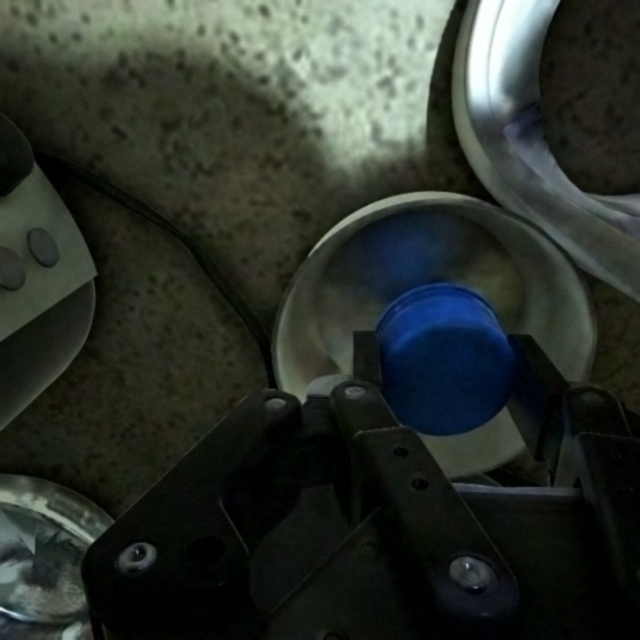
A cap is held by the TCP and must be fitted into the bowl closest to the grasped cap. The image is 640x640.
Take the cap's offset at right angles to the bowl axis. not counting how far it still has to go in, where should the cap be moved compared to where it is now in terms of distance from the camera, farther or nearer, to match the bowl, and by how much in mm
farther, 9.1 mm

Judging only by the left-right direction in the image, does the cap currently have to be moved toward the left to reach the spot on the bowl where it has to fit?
Yes

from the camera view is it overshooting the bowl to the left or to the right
to the right
